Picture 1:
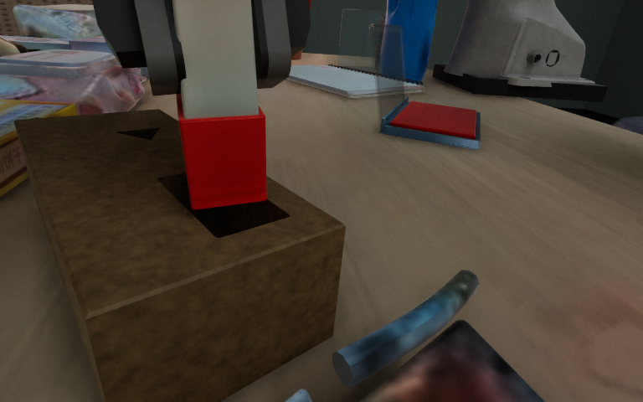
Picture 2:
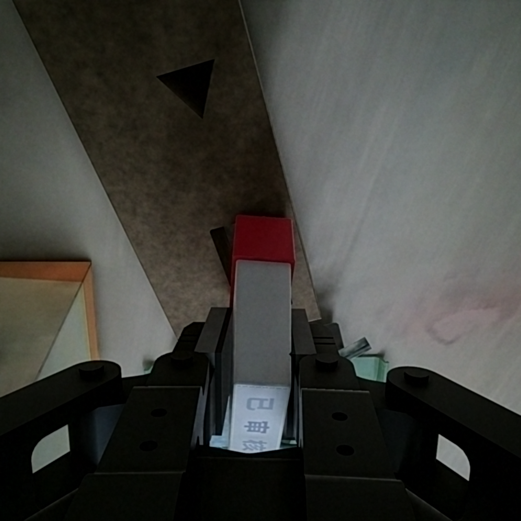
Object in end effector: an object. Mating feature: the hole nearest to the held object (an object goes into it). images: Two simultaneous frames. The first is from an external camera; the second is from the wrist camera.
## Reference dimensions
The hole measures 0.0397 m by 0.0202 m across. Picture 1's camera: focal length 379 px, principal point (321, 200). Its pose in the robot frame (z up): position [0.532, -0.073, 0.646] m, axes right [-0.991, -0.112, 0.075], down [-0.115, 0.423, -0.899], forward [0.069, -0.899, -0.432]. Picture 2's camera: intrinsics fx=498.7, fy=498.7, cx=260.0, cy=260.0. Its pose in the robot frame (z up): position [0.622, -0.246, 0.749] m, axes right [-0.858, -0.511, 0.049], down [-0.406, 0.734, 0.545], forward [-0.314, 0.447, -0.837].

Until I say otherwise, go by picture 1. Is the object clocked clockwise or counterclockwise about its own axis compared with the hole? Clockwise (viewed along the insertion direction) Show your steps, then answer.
Across its leading end, its midline runs from (187, 174) to (253, 168)
Matched to the hole, that would run from (190, 179) to (249, 163)
So it's rolled about 20° clockwise
Final answer: clockwise
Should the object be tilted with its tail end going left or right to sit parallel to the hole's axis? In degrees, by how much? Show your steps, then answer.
Leading end at (221, 171)
30 mm back along its center line: (211, 59)
If it were straight, that would be at (216, 57)
The difference has a component of 5.4 px left
At about 4.27 px/mm, that's 5.4 / 4.27 = 1.3 mm
Its tail end leans asin(1.3 / 30) = 2° that way, so its leading end points right
Final answer: 2° right
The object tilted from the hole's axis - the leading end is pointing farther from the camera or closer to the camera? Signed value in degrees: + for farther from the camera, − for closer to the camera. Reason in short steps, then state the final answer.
If it were straight, the object would be seen about 68° from end-on
It's seen about 63° from end-on
Its tail end leans 68 - 63 = 5° closer to the camera, so its leading end points farther from the camera
Final answer: 5
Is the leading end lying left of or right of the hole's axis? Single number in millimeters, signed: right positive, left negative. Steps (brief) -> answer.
Leading end at (221, 171), hole at (219, 195)
Gap along the axis ≈ 4.6 mm
Pushed straight in, it lands at (222, 186)
Its miss has a component of 3.6 px right
Scale that way ≈ 3.71 px/mm
Offset = 3.6 / 3.71 = 1.0 mm
Final answer: 1.0
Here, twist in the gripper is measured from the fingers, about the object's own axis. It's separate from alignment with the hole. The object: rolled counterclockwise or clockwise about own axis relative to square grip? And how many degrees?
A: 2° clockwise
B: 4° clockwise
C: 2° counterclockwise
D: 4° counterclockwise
B
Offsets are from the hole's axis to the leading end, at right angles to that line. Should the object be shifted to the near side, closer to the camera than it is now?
Yes
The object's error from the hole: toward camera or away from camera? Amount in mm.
Away from camera, 6.4 mm.
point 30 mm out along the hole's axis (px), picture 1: (213, 81)
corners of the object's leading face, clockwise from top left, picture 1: (184, 147), (242, 142), (267, 201), (191, 211)
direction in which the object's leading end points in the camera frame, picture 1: [-0.06, 0.85, 0.52]
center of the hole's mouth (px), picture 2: (253, 269)
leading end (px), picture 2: (259, 262)
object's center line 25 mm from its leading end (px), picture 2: (258, 312)
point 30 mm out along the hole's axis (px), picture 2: (256, 324)
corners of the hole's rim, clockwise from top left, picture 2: (208, 230), (266, 215), (293, 304), (241, 317)
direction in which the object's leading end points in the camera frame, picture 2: [0.01, -0.62, 0.79]
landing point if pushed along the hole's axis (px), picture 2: (258, 254)
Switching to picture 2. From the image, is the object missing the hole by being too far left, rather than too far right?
No
